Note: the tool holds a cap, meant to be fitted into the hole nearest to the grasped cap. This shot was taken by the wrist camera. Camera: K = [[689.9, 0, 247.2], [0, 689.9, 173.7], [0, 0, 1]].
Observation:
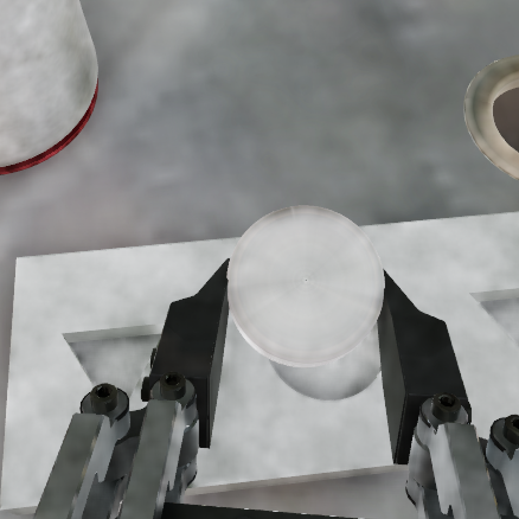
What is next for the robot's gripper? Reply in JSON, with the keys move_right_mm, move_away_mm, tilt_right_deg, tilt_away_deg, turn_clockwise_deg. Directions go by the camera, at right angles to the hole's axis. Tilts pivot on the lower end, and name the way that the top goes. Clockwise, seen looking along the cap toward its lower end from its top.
{"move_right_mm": 11.2, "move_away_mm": 6.4, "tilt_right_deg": -2, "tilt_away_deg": 13, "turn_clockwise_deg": 0}
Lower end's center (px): (302, 290)
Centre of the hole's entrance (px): (325, 337)
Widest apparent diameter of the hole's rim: 126 px
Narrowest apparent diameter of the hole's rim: 118 px
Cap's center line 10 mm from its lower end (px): (304, 285)
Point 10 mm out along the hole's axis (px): (329, 328)
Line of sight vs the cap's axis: 8.2°
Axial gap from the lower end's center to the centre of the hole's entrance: 52.5 mm
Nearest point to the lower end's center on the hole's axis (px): (346, 282)
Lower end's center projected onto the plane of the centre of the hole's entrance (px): (290, 344)
